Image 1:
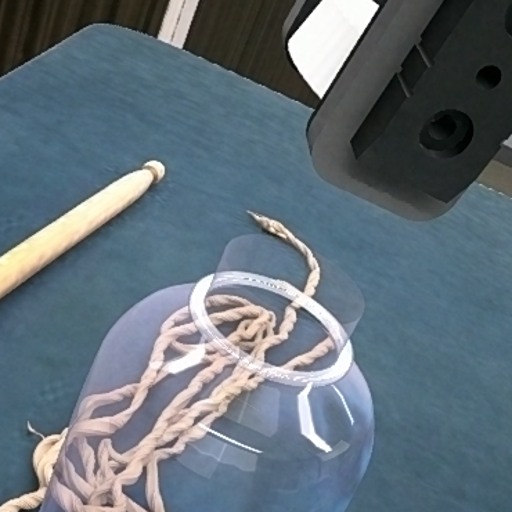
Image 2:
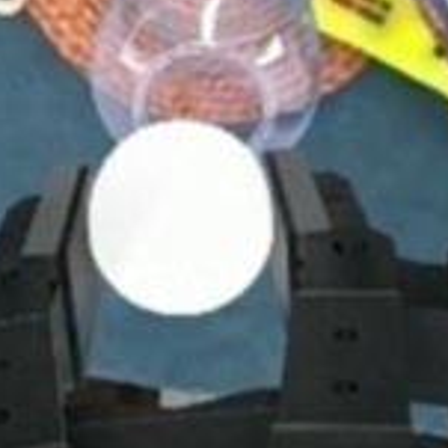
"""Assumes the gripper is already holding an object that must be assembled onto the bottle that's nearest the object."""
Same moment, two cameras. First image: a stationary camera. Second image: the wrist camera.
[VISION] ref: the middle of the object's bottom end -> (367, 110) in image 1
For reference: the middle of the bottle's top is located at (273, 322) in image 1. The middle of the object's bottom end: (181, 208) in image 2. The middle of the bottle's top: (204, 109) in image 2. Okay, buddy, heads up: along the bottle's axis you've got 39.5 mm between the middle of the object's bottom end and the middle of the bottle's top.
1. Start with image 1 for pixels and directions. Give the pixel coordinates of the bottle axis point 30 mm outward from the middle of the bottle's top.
(347, 172)

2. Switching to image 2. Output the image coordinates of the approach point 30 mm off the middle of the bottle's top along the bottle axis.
(198, 178)

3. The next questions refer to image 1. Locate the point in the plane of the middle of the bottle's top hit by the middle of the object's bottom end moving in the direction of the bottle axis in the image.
(269, 312)

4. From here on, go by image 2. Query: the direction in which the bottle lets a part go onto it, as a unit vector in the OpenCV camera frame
[0.02, -0.37, 0.93]

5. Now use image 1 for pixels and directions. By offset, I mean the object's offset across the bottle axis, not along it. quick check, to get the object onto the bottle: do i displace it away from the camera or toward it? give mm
toward the camera, 2.4 mm

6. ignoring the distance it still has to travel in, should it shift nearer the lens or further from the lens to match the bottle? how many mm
nearer the lens, 2.4 mm

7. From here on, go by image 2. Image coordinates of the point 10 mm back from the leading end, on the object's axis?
(180, 223)

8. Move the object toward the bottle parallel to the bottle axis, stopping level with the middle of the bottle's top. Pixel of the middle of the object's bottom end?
(191, 112)

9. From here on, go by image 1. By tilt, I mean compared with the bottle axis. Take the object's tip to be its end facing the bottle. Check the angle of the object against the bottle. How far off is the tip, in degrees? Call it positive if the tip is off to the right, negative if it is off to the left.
-16°

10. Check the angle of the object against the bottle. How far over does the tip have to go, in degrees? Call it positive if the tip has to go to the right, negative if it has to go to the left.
+16°
